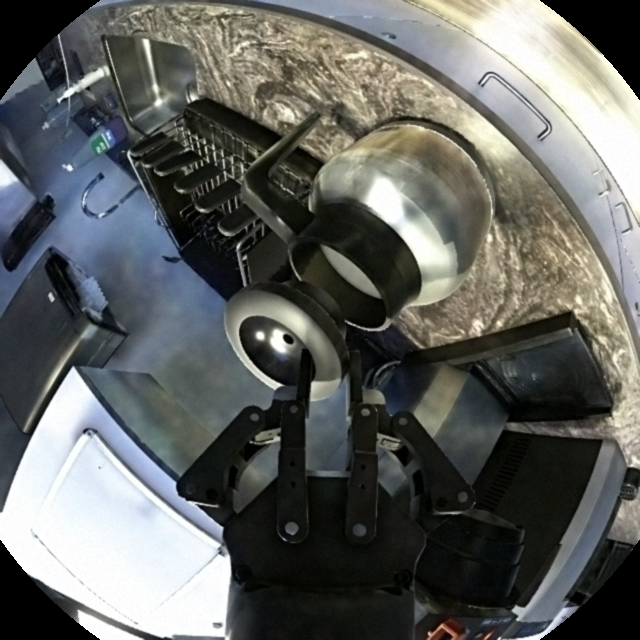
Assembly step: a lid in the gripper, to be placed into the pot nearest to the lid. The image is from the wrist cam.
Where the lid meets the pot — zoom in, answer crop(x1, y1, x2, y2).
crop(230, 160, 450, 380)
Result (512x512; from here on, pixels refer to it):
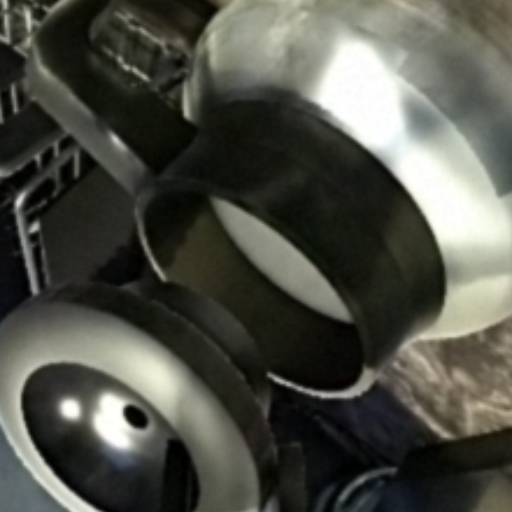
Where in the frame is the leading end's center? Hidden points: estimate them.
(178, 369)
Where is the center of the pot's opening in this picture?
(246, 299)
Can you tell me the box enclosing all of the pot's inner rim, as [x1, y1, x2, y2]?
[143, 190, 364, 392]
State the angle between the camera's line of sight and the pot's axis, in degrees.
65
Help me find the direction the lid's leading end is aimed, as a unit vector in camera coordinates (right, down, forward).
[0.45, -0.55, 0.71]
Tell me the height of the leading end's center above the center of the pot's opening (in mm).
34
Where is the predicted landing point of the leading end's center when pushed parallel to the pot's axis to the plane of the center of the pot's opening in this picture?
(242, 296)
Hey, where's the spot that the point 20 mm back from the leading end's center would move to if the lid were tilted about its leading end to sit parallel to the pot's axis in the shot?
(137, 415)
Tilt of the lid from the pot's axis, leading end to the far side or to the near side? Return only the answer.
Far side
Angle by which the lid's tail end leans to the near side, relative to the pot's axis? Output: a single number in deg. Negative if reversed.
28
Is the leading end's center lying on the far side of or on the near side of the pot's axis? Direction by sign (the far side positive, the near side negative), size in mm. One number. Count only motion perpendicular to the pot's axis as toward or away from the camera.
1
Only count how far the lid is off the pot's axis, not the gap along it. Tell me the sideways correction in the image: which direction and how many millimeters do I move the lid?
Right, 2 mm
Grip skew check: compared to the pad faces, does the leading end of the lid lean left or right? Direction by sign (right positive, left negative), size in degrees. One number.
25
